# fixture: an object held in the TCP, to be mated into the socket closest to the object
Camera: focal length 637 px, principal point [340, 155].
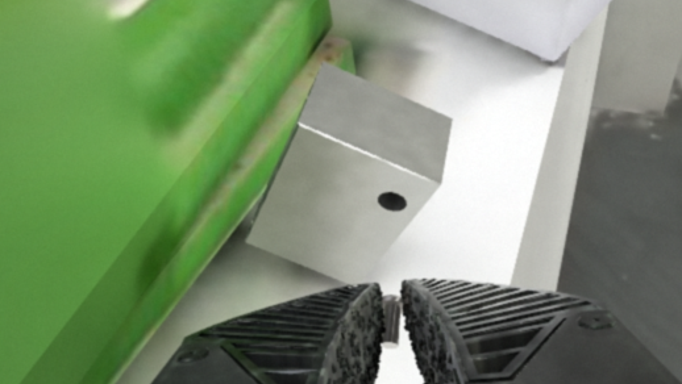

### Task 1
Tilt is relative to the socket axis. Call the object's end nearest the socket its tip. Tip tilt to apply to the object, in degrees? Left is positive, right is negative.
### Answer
-7°

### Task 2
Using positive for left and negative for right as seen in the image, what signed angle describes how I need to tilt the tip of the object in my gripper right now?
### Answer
-7°

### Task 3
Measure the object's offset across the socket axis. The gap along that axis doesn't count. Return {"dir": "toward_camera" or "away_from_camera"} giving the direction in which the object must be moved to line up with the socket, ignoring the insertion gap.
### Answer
{"dir": "away_from_camera"}

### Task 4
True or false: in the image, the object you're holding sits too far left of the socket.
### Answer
False
